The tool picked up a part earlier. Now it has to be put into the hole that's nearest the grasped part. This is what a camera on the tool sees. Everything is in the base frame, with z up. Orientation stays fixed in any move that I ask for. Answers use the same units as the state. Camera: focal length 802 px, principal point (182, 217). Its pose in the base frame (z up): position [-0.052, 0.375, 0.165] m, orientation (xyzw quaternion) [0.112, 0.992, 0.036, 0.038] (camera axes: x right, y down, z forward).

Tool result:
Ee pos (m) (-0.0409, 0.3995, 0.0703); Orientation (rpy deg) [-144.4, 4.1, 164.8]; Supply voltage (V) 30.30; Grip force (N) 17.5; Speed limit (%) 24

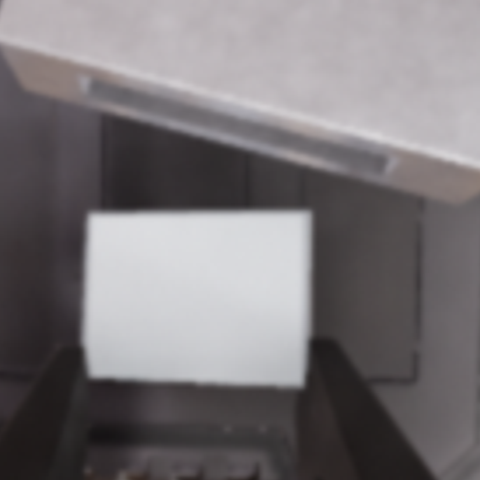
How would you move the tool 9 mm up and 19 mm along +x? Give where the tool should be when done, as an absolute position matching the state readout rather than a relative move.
(-0.0219, 0.3995, 0.0793)
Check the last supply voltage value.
30.30 V
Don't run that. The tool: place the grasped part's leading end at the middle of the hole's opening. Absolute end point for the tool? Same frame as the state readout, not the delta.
(-0.0477, 0.3908, 0.0890)
